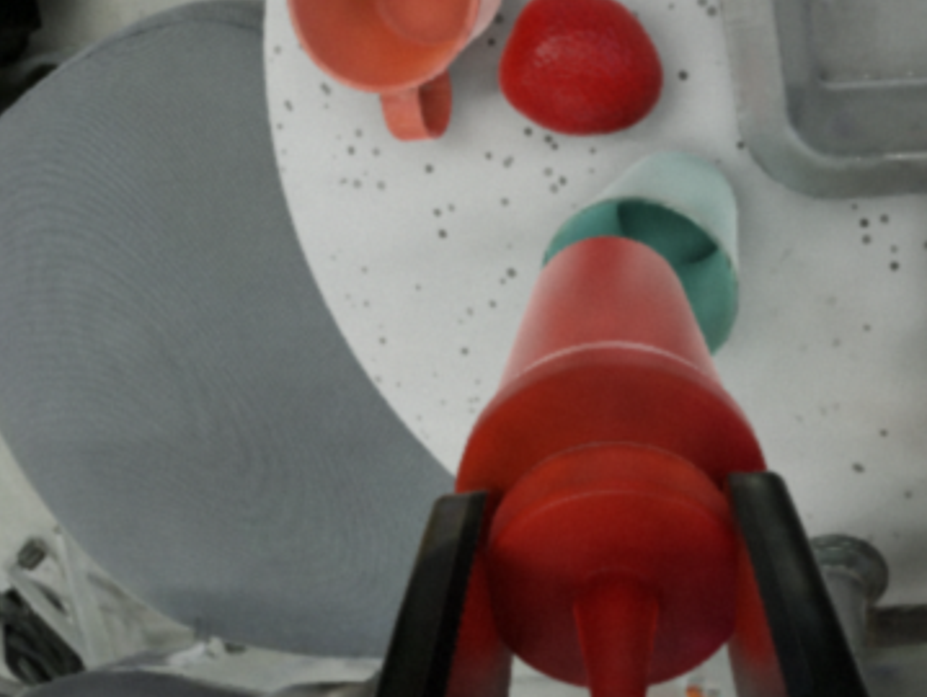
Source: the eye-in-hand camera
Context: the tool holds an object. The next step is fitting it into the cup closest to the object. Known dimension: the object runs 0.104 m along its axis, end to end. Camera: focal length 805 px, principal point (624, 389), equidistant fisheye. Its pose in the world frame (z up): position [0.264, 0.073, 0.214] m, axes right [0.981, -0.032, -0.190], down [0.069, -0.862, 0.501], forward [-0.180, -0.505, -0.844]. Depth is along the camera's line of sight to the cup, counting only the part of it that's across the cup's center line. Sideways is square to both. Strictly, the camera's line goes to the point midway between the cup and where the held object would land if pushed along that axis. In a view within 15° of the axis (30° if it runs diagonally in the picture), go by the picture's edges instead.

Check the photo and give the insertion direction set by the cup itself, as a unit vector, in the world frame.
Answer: [0.00, 0.00, -1.00]

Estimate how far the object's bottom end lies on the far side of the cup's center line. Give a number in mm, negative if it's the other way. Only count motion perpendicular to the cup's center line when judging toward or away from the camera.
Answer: -8.2

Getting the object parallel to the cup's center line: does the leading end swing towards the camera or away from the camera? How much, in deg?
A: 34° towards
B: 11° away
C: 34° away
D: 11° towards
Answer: D

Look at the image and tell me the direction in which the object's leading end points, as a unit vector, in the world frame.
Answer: [-0.22, -0.10, -0.97]

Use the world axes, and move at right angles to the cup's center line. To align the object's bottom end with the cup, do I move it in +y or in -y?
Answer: -y

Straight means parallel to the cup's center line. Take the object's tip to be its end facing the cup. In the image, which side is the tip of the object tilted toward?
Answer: Left

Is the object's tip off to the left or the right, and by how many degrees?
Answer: The left, 9°
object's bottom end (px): (607, 309)
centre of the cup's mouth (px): (637, 294)
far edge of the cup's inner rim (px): (601, 369)
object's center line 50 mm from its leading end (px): (610, 422)
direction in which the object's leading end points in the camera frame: [-0.03, -0.41, 0.91]
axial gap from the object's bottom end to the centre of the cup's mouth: 29.0 mm
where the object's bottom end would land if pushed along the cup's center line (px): (633, 258)
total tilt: 14°
